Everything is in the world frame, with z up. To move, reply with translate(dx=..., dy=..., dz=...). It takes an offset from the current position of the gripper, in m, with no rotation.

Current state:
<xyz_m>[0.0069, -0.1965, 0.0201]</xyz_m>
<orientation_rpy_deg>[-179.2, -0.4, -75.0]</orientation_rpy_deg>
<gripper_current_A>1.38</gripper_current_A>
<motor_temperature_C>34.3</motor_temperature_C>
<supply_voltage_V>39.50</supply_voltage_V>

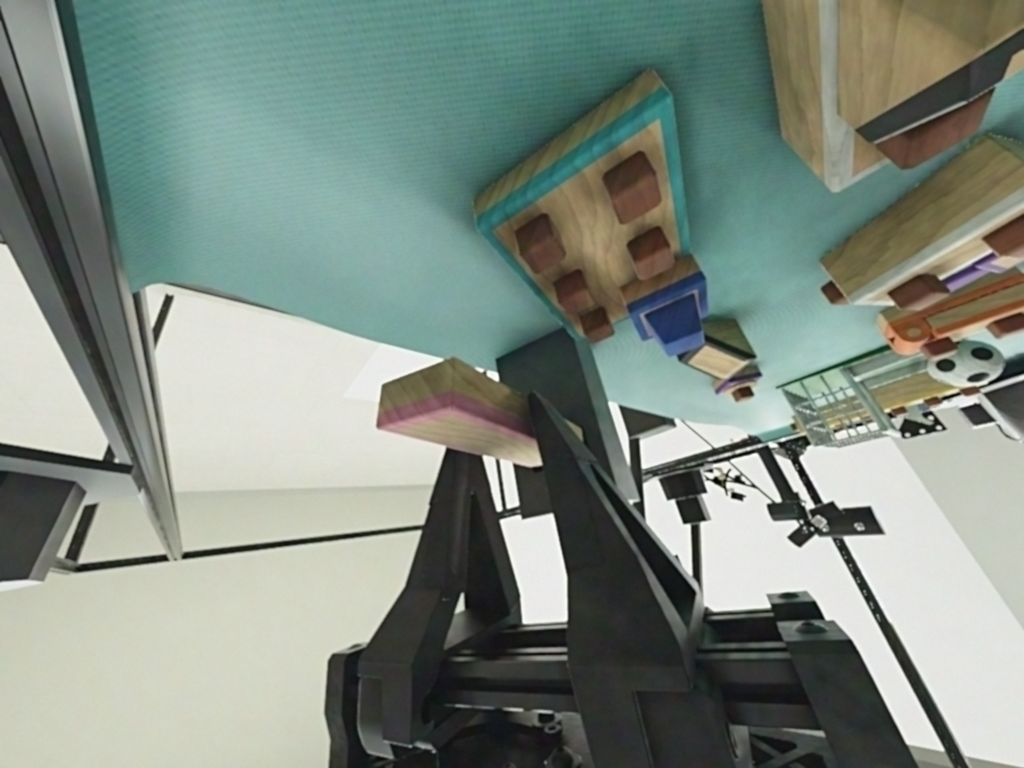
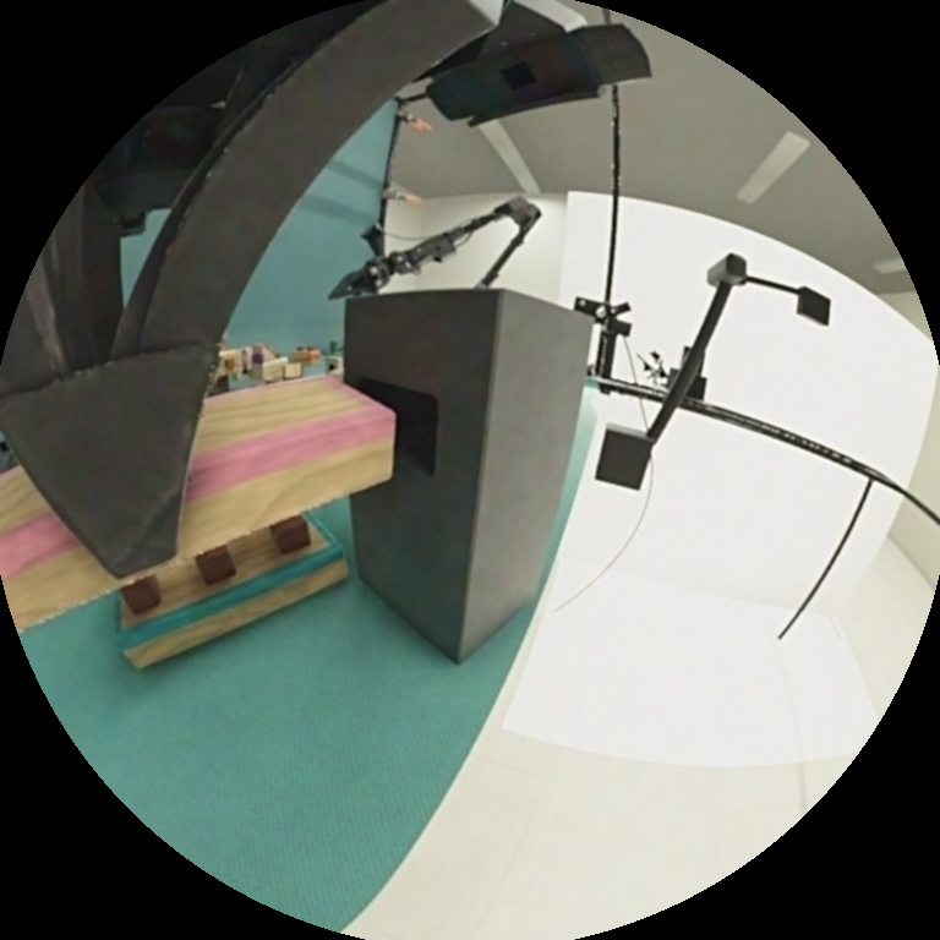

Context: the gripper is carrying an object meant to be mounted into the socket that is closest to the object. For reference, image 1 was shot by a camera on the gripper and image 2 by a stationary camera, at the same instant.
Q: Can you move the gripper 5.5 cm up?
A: translate(dx=0.0000, dy=0.0000, dz=0.0550)
